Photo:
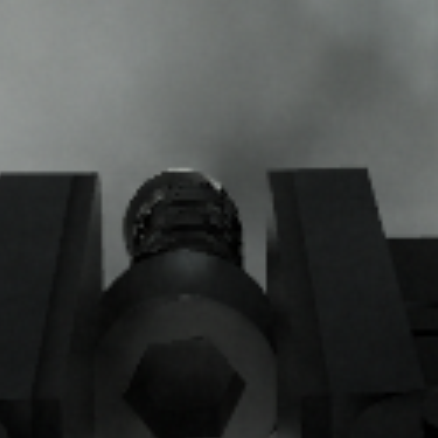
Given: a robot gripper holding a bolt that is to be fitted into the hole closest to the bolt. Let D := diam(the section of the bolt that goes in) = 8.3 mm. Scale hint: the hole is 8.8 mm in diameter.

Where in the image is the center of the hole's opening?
(180, 227)

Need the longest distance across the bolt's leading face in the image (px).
109 px

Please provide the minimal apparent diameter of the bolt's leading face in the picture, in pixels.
103 px

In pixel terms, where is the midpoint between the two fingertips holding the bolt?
(184, 350)

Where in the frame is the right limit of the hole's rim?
(236, 227)

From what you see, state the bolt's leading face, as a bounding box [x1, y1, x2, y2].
[133, 178, 242, 282]

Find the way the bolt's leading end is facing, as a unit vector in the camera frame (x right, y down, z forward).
[0.01, -0.13, 0.99]

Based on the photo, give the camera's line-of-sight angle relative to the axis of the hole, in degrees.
7°

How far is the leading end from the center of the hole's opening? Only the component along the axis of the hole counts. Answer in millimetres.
Hard to tell from nearly end-on: about 0 to 19 mm. A side view would help.

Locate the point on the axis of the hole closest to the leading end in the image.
(189, 235)

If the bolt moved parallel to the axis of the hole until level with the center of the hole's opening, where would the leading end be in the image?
(179, 223)

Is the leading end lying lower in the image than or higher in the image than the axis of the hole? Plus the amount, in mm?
higher, 0.4 mm

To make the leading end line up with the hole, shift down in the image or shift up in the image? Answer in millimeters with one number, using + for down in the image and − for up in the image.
0.4

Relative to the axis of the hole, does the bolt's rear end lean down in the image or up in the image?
down

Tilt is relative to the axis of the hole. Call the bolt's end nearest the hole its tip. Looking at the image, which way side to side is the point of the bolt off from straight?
Right

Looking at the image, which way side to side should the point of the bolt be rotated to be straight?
Left
